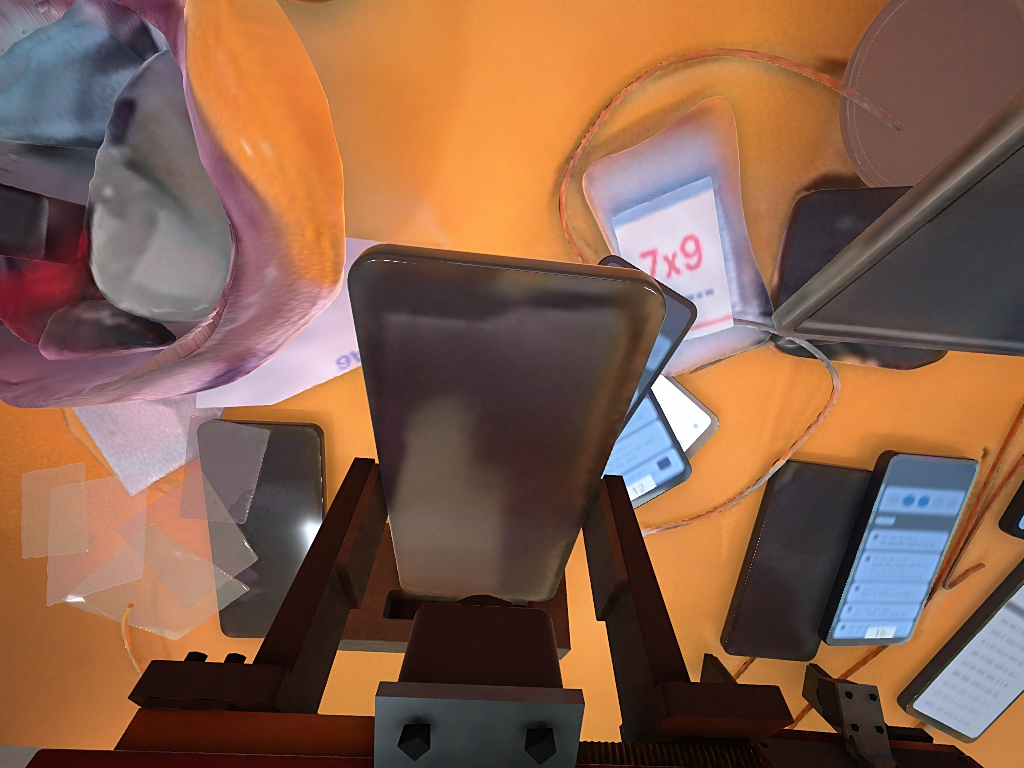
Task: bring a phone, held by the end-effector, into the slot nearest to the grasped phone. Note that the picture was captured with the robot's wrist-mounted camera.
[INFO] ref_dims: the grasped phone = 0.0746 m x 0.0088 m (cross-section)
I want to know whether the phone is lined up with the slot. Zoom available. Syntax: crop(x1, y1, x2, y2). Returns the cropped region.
crop(130, 168, 730, 768)
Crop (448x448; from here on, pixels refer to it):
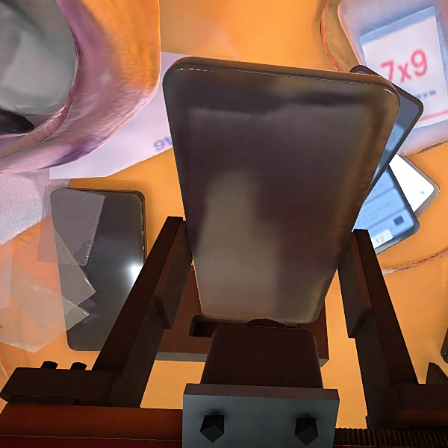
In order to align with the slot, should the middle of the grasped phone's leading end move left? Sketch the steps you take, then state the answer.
Leading end at (260, 315), slot at (246, 327)
Gap along the axis ≈ 24.9 mm
Pushed straight in, it lands at (258, 326)
Its miss has a component of 12.2 px right
Scale that way ≈ 1.38 px/mm
Offset = 12.2 / 1.38 = 8.8 mm
=> yes
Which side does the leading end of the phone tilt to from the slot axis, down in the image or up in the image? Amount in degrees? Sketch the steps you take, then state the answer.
Leading end at (260, 315)
50 mm back along its center line: (264, 276)
If it were straight, that would be at (263, 285)
The difference has a component of 9.6 px up in the image
At about 1.8 px/mm, that's 9.6 / 1.8 = 5.3 mm
Its back end leans asin(5.3 / 50) = 6° that way, so its leading end points down in the image
=> 6 degrees down
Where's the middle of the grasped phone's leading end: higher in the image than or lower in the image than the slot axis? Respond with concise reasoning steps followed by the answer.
Leading end at (260, 315), slot at (246, 327)
Gap along the axis ≈ 24.9 mm
Pushed straight in, it lands at (258, 326)
Its miss has a component of 2.3 px up in the image
Scale that way ≈ 1.53 px/mm
Offset = 2.3 / 1.53 = 1.5 mm
=> higher
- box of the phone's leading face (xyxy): [208, 305, 309, 324]
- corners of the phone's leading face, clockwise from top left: (211, 305), (308, 311), (309, 324), (208, 318)
